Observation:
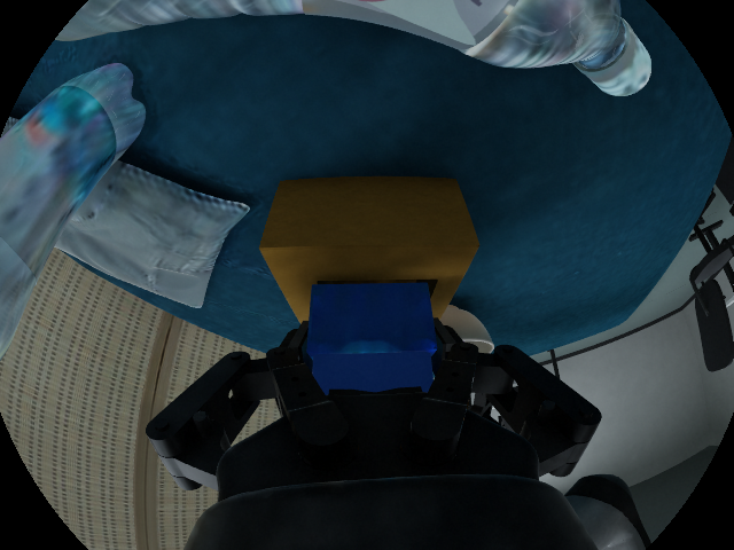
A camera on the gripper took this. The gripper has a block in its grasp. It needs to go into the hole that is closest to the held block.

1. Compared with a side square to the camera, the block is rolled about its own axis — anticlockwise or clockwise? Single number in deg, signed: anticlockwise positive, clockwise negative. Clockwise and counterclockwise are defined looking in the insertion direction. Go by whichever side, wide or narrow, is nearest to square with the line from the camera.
-1

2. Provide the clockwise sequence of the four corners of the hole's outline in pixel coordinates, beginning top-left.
x=316, y=280, x=438, y=279, x=419, y=325, x=331, y=326

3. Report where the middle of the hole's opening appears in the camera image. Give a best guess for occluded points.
x=376, y=307

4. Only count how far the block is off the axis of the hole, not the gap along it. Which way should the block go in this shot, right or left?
It should go right.

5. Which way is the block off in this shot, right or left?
It's off to the left.

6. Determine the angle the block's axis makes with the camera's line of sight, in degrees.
65

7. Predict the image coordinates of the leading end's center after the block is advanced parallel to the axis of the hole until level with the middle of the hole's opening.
x=369, y=305

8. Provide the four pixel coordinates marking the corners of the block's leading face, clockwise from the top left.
x=311, y=284, x=428, y=282, x=411, y=326, x=326, y=328

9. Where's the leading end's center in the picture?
x=369, y=309

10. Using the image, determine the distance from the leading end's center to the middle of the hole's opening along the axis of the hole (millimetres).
3

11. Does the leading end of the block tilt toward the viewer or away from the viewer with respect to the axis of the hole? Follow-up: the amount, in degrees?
0 degrees

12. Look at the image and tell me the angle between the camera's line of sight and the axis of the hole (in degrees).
64

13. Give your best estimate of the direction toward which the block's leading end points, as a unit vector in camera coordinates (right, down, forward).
[-0.02, -0.84, 0.54]
